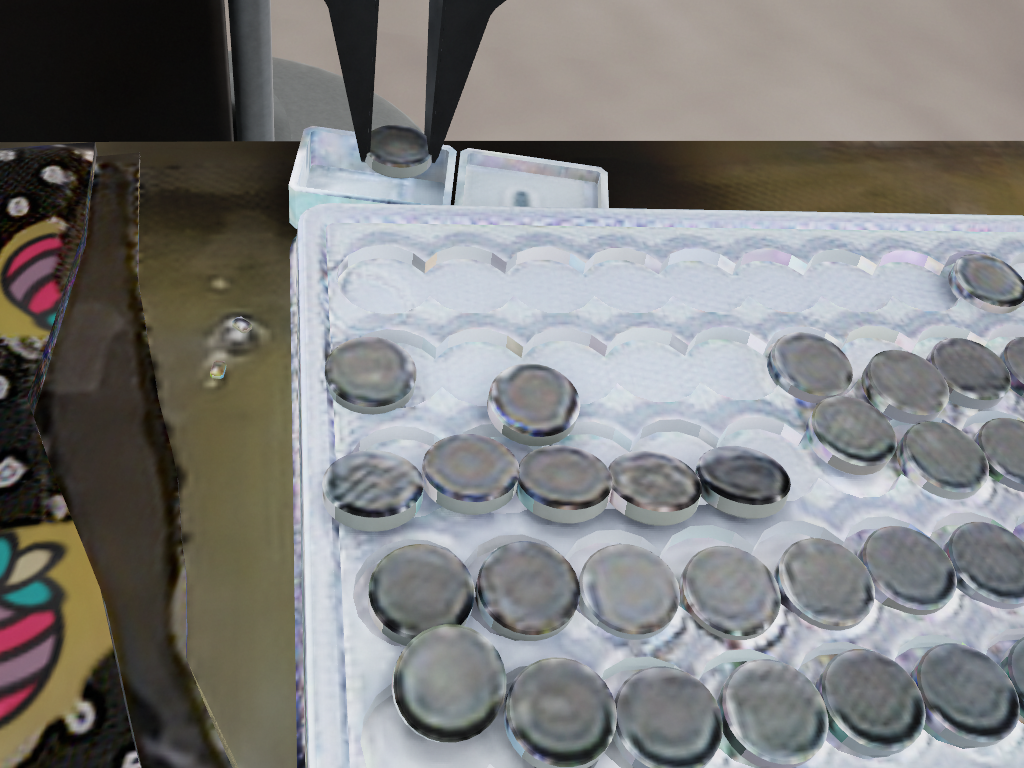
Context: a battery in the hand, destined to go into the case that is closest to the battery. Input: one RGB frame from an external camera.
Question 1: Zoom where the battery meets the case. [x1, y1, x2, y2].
[230, 50, 540, 360]
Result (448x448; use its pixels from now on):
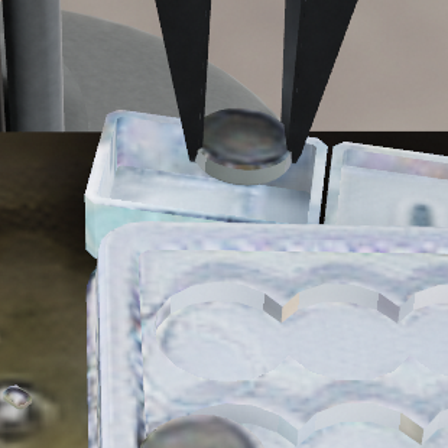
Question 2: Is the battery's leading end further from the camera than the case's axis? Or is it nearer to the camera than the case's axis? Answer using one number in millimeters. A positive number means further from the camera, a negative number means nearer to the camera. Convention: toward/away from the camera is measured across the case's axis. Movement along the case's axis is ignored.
-5
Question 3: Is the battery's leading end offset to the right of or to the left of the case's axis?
Right
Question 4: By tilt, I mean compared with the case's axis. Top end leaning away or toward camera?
away
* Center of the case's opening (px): [210, 169]
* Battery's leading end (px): [242, 158]
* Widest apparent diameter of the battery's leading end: 100 px
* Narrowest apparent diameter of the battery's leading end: 61 px
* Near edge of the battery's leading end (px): [240, 189]
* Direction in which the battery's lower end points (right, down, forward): [-0.14, 0.65, 0.74]
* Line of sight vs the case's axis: 50.7 degrees
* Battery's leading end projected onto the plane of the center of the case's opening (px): [238, 197]
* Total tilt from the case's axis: 1.9 degrees
